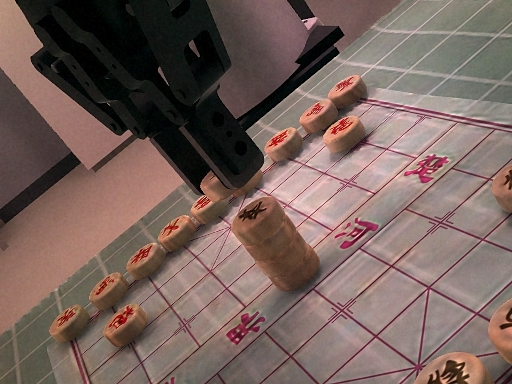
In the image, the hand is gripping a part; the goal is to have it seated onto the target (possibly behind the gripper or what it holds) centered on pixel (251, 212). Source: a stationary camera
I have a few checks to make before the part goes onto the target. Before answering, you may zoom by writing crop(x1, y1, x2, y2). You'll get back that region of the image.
crop(200, 160, 310, 270)
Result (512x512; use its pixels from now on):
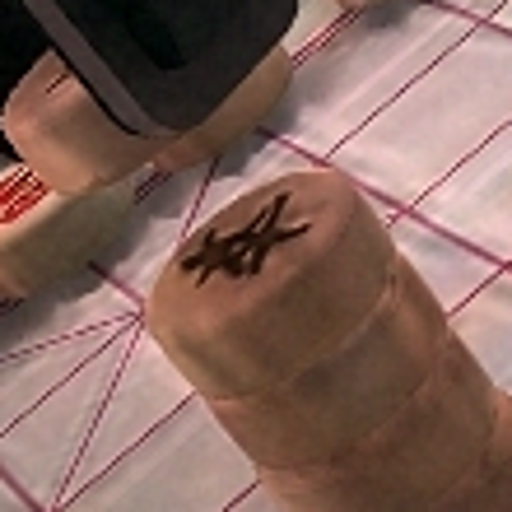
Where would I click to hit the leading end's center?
[156, 119]
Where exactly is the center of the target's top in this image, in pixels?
[241, 245]
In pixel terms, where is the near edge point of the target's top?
[271, 285]
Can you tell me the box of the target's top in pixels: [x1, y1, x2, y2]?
[138, 162, 345, 332]
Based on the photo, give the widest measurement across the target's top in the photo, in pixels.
251
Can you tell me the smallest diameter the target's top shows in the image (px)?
94
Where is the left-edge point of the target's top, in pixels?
[141, 322]
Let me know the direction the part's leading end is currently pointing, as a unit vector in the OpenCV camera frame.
[0.60, 0.75, 0.28]
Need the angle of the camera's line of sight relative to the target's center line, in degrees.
68
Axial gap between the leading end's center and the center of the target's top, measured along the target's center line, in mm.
14 mm
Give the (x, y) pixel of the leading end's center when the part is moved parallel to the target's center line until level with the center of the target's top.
[236, 223]
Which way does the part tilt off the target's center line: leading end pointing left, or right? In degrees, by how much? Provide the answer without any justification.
2° right
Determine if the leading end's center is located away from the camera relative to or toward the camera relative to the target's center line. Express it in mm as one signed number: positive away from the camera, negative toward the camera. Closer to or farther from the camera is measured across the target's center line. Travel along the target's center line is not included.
6
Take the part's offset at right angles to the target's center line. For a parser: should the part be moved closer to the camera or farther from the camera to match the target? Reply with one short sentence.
It should be moved closer to the camera.
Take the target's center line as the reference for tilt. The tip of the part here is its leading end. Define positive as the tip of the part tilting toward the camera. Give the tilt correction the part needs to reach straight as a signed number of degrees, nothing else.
-5
